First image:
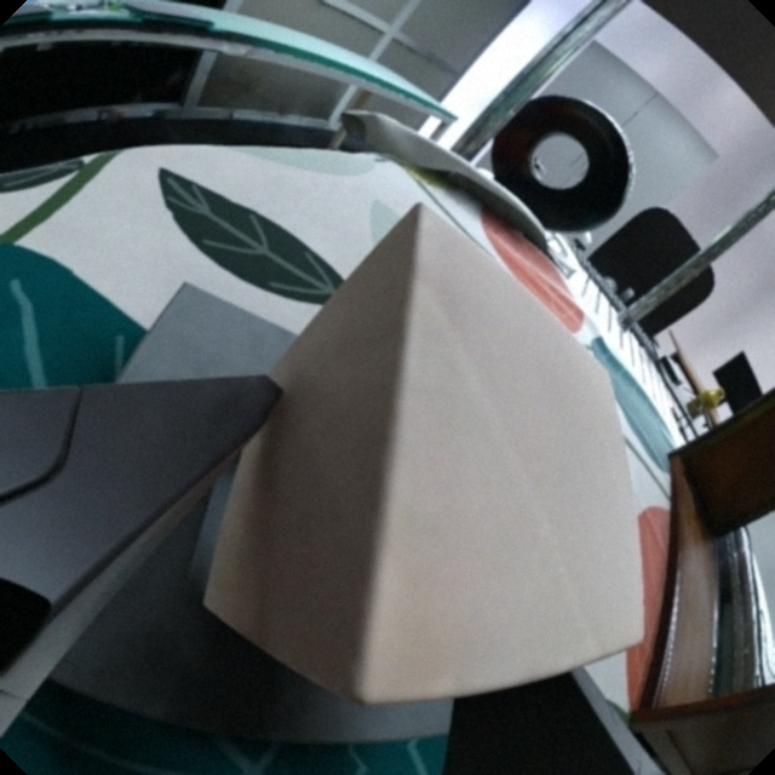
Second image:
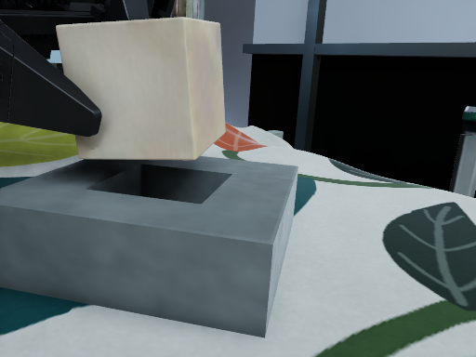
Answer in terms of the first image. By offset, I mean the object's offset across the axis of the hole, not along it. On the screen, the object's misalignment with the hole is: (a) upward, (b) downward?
(b) downward

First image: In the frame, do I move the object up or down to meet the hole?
up

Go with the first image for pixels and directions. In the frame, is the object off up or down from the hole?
down

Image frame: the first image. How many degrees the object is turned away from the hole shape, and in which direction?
2° counterclockwise

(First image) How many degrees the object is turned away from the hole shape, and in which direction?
2° counterclockwise

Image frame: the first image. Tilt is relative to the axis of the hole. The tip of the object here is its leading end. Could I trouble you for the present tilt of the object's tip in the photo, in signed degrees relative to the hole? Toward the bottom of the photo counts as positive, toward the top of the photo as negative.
-7°

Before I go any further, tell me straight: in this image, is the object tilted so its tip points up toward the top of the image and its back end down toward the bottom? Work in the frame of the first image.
Yes
